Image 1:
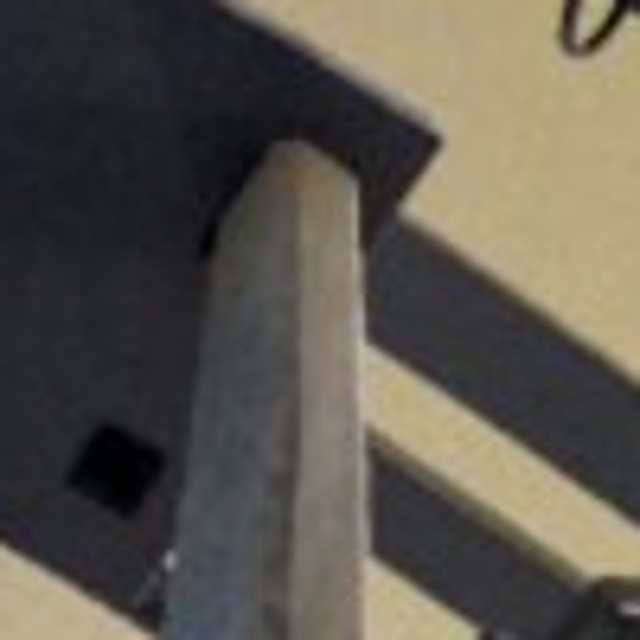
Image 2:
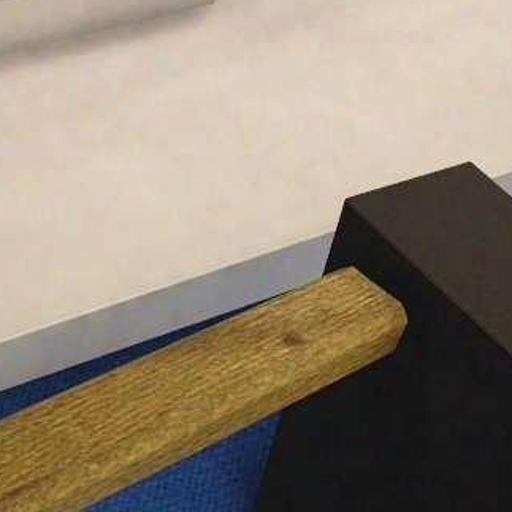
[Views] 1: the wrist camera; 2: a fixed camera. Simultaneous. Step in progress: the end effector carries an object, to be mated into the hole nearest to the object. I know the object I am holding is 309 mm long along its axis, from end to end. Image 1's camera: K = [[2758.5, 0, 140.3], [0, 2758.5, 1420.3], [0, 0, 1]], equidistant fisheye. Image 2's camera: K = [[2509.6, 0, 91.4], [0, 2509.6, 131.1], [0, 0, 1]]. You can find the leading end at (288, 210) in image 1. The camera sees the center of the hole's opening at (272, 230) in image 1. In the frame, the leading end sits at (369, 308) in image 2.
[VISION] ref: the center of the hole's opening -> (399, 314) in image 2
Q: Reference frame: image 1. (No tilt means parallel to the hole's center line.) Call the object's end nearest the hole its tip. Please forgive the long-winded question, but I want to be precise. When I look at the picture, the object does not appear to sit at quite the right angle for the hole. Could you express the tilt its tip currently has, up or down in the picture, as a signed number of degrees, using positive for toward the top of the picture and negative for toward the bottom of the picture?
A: +9°
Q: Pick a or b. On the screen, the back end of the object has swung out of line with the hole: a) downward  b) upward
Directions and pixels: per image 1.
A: a
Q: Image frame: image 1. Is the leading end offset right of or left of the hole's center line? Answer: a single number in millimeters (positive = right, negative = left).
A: 1.7
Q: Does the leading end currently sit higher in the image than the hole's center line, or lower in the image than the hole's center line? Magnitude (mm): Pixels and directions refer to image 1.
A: higher, 3.0 mm
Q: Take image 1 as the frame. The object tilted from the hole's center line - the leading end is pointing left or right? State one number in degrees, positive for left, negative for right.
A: -3
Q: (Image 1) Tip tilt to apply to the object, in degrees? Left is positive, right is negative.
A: +3°
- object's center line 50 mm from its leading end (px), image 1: (277, 354)
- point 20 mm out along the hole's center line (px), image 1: (276, 256)
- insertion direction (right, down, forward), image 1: [0.02, -0.55, 0.84]
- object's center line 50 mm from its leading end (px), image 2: (177, 402)
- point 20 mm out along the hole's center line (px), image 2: (312, 343)
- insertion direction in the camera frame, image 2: [0.81, -0.21, 0.55]
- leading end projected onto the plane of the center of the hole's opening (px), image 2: (386, 302)
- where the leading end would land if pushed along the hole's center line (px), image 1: (287, 206)
